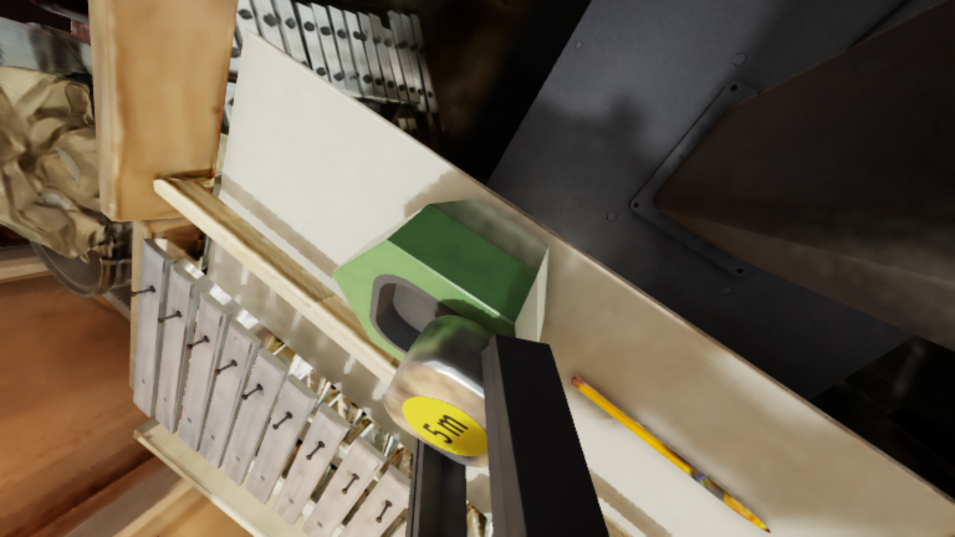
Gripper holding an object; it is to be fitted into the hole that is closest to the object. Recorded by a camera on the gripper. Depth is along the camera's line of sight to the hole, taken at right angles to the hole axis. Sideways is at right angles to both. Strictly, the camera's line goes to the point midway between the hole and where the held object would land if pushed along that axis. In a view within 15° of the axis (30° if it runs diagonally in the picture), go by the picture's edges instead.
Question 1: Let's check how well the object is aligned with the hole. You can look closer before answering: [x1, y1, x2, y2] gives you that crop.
[300, 117, 720, 537]
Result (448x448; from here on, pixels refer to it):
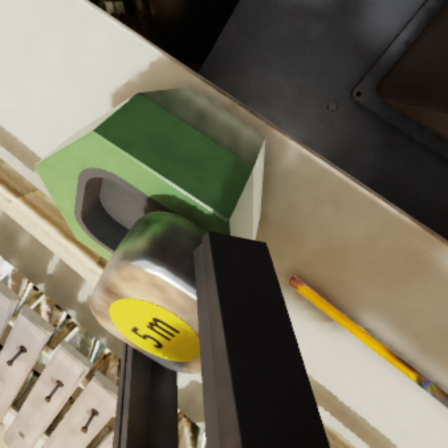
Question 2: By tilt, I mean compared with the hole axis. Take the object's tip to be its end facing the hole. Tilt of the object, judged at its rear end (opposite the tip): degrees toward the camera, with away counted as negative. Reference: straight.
10°
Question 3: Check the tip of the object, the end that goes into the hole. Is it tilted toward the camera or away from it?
Away from it
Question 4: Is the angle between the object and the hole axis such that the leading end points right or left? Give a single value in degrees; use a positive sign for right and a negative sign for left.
-2
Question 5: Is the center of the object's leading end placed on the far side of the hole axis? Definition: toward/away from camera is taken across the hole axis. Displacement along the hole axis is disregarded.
no
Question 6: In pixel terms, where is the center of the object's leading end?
(183,268)
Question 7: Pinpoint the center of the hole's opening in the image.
(131,233)
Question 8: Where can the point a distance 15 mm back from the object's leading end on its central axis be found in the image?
(170,299)
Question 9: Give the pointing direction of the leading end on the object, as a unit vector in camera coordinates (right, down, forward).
[0.33, -0.52, 0.79]
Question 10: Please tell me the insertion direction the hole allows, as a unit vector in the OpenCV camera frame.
[0.43, -0.61, 0.67]
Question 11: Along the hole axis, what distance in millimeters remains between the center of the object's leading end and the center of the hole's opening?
9.0 mm
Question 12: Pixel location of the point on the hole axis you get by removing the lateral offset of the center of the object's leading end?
(121,247)
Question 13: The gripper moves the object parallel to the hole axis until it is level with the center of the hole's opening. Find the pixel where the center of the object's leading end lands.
(192,252)
